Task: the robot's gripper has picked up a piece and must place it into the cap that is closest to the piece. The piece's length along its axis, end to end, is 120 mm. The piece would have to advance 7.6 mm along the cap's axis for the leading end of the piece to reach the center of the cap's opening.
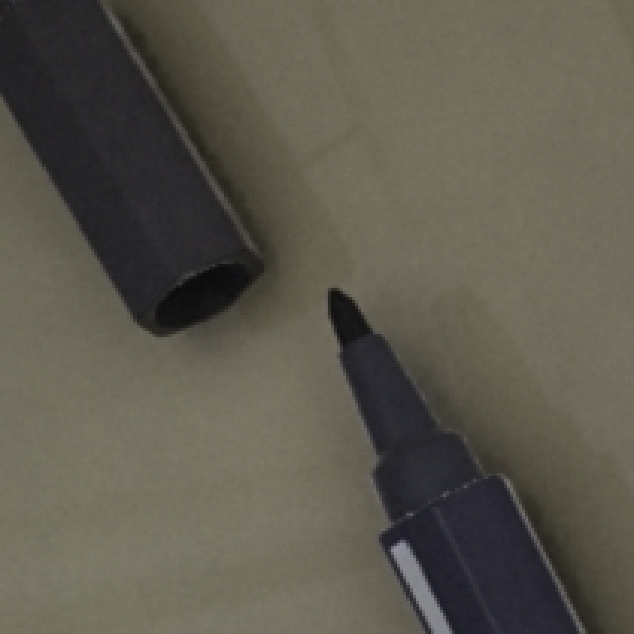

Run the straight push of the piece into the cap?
Not yet. Tilt the piece's tail end 4 deg to the right and 5 deg nearer to the camera, pivoting on its leading end. Move the piece 8.4 mm to the left and 8.6 mm further from the camera. Then guide it straight in.
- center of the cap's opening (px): (202, 295)
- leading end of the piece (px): (330, 287)
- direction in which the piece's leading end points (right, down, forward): [-0.45, -0.89, 0.01]
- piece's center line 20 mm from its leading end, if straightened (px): (474, 523)
